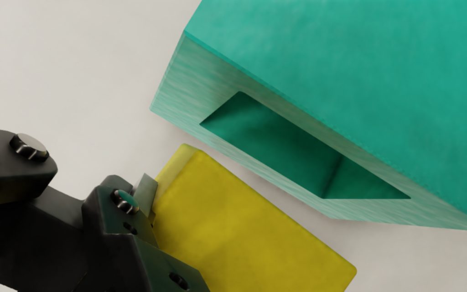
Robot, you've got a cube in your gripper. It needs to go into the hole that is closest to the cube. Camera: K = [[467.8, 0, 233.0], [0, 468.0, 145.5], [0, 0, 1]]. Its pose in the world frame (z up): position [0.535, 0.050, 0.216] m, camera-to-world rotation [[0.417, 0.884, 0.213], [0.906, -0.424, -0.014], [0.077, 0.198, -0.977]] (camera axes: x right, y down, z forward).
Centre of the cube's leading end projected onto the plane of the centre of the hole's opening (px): [280, 153]
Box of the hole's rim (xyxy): [198, 90, 413, 199]
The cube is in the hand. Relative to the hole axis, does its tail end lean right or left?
Left
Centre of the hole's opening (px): [289, 156]
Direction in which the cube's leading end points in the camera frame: [0.60, -0.80, 0.08]
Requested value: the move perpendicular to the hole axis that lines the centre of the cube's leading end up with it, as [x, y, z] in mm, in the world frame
[1.0, 1.9, 2.7]
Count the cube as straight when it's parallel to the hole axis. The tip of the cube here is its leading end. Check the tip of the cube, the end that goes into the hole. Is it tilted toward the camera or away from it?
Toward the camera
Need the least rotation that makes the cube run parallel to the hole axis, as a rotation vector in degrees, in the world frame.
[-9, -3, 6]
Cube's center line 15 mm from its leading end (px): [226, 238]
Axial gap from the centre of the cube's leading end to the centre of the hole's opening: 0.014 m
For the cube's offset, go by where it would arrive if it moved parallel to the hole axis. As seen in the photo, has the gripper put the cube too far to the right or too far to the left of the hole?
It has put it too far to the left.
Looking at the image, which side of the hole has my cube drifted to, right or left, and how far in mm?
Left, 3 mm
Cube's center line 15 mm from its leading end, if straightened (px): [233, 243]
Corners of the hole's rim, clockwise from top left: [198, 124], [240, 90], [413, 199], [321, 198]
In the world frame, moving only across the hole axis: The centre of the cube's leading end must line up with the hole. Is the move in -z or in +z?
+z
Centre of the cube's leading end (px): [258, 196]
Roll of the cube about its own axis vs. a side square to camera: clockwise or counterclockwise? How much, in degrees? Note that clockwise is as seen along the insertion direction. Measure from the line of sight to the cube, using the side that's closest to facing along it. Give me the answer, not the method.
16° clockwise
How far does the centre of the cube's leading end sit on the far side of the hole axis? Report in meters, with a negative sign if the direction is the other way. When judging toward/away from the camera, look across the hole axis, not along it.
0.002
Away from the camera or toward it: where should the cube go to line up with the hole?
Toward it
